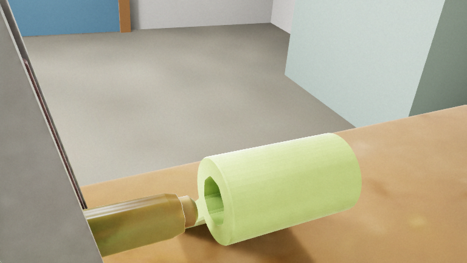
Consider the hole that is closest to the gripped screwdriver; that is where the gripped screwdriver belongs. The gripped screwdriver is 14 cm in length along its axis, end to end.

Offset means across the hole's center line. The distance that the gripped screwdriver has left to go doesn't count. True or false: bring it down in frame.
False
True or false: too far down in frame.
True
